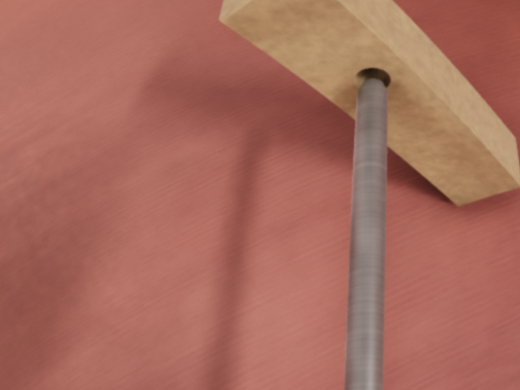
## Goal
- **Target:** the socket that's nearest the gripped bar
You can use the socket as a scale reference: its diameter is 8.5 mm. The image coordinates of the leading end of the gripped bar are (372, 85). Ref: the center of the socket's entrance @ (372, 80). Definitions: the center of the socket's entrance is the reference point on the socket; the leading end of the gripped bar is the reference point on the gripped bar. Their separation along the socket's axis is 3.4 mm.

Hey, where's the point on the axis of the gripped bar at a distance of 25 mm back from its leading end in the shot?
(370, 168)
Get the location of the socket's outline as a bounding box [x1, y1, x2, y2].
[354, 67, 390, 91]
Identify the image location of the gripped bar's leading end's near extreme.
(372, 76)
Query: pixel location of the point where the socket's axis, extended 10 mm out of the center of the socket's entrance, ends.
(372, 110)
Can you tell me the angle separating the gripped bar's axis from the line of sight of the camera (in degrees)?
45
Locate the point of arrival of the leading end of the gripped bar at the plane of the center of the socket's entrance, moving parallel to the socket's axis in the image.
(372, 75)
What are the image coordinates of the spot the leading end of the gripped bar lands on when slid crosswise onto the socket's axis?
(372, 90)
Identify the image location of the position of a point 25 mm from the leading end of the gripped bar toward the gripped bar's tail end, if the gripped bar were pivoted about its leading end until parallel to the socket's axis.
(372, 169)
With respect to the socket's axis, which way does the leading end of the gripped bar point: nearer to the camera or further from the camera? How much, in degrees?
1° further
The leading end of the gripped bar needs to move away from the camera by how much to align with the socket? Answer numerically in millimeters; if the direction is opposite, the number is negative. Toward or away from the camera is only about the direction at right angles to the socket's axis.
1.6
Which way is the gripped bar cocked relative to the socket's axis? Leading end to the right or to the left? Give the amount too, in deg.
1° right
